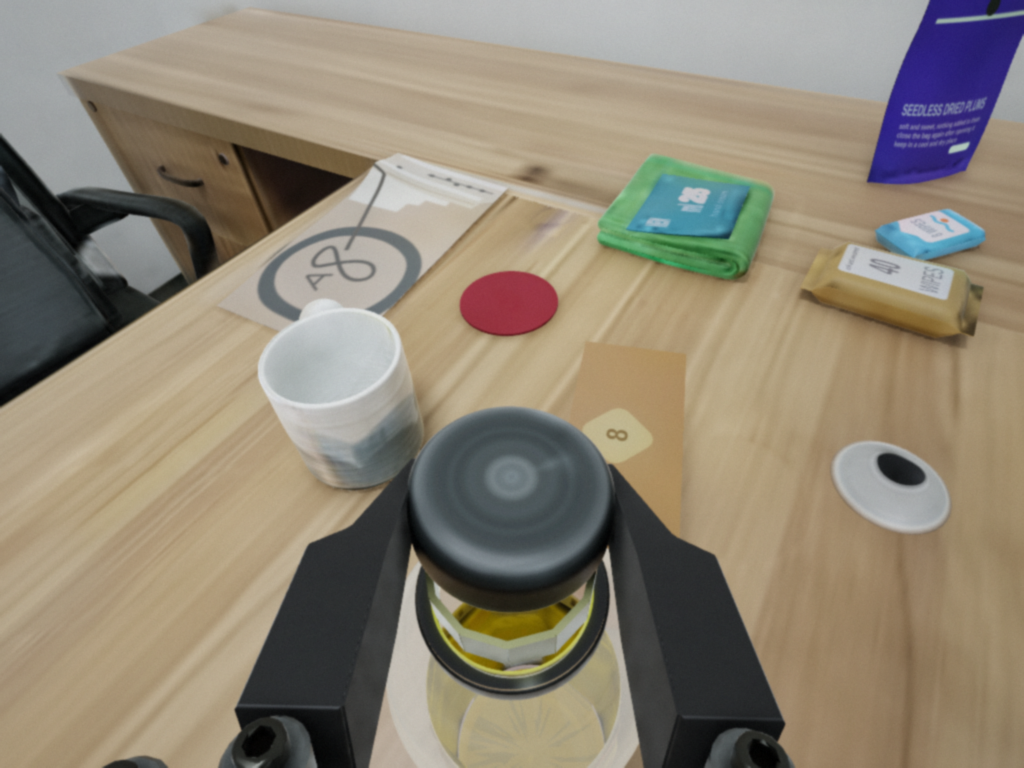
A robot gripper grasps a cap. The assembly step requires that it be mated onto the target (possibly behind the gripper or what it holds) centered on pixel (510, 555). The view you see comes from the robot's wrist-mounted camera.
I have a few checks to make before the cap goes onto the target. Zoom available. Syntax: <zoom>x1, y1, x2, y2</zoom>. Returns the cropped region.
<zoom>300, 380, 680, 760</zoom>
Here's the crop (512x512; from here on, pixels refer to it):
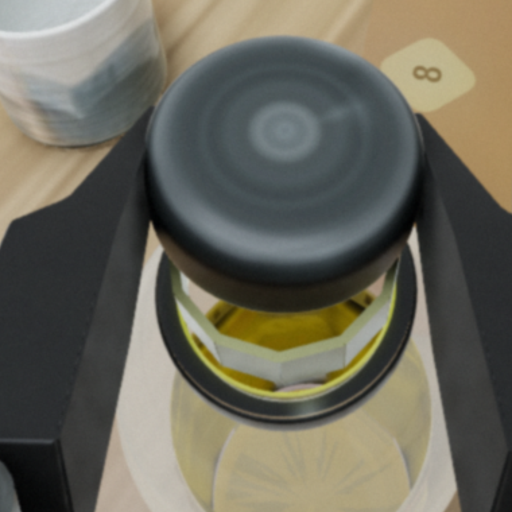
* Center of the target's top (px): (283, 236)
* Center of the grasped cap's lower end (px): (283, 180)
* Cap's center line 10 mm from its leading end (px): (284, 144)
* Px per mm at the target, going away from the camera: 6.3
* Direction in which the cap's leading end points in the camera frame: [-0.02, 0.69, 0.72]
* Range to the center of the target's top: 11.7 cm
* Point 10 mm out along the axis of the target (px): (280, 205)
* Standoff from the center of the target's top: 0.32 cm
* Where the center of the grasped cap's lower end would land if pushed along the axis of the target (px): (284, 190)
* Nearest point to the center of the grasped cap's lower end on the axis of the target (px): (282, 227)
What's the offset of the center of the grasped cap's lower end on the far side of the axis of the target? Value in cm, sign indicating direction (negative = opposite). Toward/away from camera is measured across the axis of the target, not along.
0.75
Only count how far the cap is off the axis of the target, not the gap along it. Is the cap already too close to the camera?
No
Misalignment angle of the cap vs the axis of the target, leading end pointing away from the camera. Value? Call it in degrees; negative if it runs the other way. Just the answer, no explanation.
-1
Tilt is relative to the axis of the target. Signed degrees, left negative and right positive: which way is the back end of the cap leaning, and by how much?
+4°
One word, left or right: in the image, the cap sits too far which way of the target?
right
